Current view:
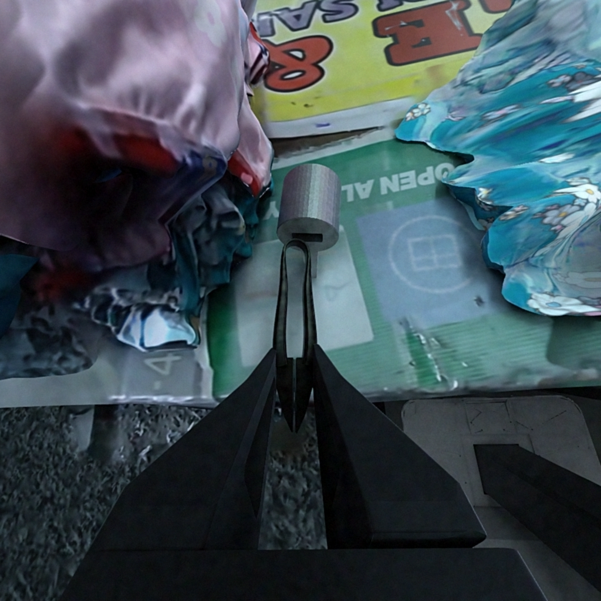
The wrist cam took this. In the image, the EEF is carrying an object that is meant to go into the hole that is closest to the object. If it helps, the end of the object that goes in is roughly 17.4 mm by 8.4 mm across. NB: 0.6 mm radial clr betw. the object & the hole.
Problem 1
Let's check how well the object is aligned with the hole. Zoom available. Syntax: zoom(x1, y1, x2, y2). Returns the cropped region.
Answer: zoom(220, 220, 340, 340)
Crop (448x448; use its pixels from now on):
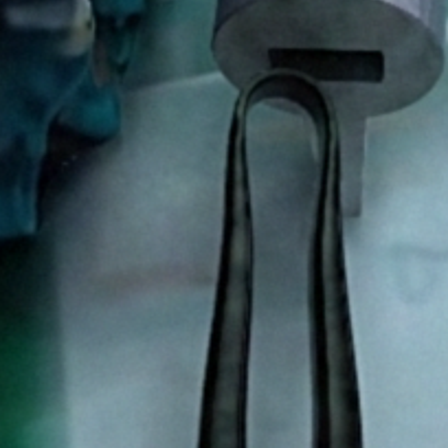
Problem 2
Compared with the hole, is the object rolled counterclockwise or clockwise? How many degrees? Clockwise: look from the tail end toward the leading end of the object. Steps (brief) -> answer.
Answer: Across its leading end, its midline runs from (254, 76) to (311, 81)
Matched to the hole, that would run from (254, 80) to (311, 77)
So it's rolled about 17° clockwise
So: 17° clockwise
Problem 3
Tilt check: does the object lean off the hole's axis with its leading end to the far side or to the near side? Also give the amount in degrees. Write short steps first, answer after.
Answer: If it were straight, the object would be seen about 61° from end-on
It's seen about 61° from end-on
Its tail end leans 61 - 61 = 0°
So: 0°
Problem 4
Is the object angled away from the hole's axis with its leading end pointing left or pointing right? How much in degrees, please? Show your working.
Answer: Leading end at (282, 78)
50 mm back along its center line: (281, 382)
If it were straight, that would be at (249, 380)
The difference has a component of 31.4 px right
At about 6.69 px/mm, that's 31.4 / 6.69 = 4.7 mm
Its tail end leans asin(4.7 / 50) = 5° that way, so its leading end points left
So: 5° left
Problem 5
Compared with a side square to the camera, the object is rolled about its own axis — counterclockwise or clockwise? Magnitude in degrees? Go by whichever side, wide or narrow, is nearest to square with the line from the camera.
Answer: 9° clockwise
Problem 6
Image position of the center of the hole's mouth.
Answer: (326, 65)
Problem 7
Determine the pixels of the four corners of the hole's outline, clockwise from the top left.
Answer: (266, 47), (384, 50), (384, 82), (274, 79)
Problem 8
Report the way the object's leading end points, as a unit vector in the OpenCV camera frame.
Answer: [0.00, -0.97, 0.23]
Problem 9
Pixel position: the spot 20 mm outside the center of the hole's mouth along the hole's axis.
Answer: (315, 180)
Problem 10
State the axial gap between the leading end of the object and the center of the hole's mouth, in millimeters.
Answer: 1.9
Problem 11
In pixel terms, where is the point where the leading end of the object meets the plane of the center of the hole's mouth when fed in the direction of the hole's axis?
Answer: (284, 68)
